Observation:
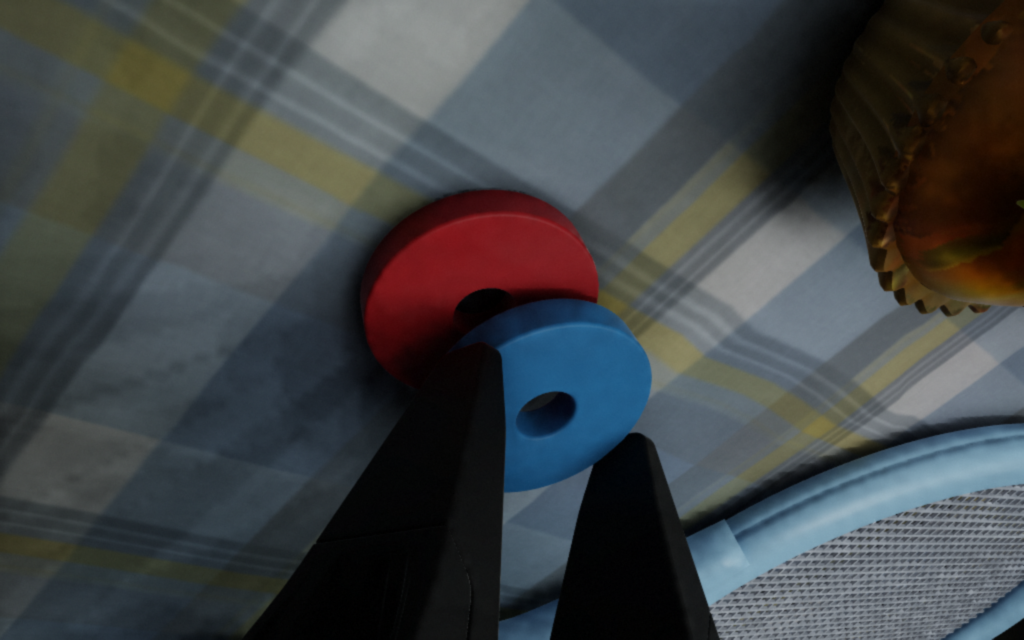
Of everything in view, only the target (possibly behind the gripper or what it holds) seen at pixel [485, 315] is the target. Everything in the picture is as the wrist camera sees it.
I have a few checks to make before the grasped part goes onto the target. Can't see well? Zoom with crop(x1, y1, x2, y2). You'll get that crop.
crop(250, 20, 750, 520)
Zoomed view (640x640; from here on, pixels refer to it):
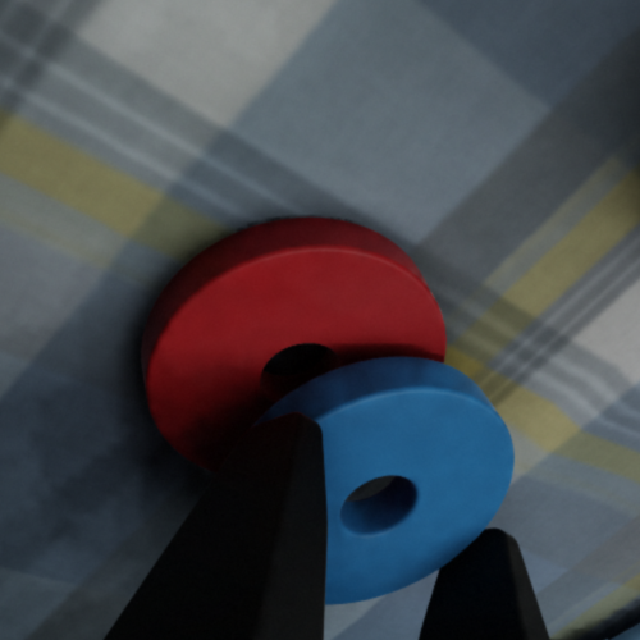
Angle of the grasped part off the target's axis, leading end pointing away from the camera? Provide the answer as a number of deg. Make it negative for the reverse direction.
1.2
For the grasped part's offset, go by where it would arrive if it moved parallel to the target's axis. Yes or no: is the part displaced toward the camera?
No
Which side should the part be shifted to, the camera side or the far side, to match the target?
The camera side, 18 mm.
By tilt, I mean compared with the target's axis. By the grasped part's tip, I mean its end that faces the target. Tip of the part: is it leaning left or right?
Left.
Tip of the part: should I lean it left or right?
Right.
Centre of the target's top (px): (301, 377)
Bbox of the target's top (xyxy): [146, 246, 447, 484]
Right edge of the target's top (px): (447, 325)
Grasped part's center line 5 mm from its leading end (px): (372, 493)
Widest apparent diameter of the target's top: 309 px
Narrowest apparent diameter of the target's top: 226 px
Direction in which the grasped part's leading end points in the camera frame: [-0.32, -0.61, 0.73]
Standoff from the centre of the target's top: 5 mm
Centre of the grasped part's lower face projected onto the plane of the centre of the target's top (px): (353, 448)
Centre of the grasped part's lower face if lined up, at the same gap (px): (309, 400)
